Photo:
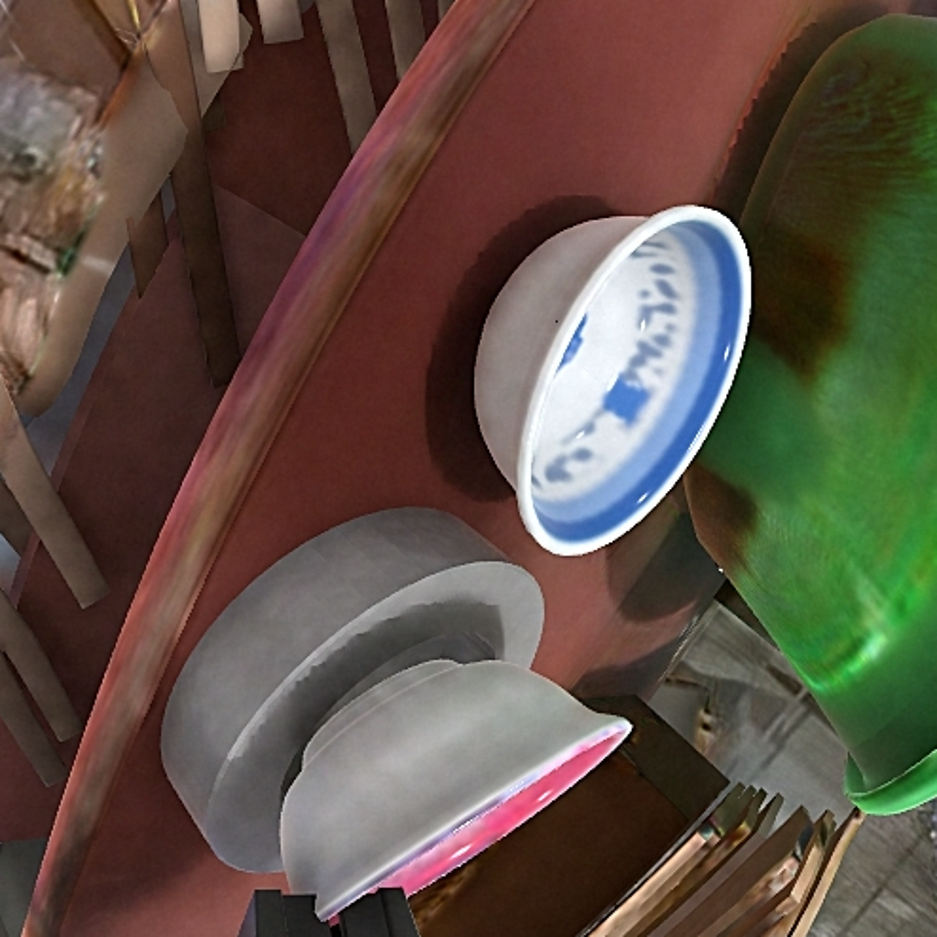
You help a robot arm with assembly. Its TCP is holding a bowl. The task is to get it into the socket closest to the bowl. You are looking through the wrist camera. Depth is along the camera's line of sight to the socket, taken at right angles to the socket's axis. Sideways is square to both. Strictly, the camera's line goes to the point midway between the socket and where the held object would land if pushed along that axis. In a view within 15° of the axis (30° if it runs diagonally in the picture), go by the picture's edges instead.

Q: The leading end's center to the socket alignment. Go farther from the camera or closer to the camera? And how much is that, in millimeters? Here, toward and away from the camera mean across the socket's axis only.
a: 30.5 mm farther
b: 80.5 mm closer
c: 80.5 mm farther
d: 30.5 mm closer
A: a

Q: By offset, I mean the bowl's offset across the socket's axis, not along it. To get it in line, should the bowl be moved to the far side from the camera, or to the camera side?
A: To the far side from the camera, 30.5 mm.

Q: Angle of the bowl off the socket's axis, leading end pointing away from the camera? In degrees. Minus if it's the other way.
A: -9

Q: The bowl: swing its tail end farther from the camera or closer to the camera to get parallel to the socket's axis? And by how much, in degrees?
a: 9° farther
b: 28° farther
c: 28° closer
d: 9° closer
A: d

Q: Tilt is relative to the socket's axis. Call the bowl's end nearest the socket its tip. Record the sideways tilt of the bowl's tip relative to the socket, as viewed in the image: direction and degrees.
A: Right, 8°

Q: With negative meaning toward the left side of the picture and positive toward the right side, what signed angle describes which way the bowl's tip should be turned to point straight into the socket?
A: -8°

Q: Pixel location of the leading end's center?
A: [382, 717]

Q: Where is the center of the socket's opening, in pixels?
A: [394, 738]

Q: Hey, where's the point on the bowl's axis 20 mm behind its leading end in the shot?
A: [430, 789]

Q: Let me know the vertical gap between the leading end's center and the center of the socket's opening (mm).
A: 7.4

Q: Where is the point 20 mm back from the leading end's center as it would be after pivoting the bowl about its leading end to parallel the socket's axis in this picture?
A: [438, 778]

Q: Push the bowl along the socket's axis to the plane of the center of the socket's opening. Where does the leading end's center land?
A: [363, 695]
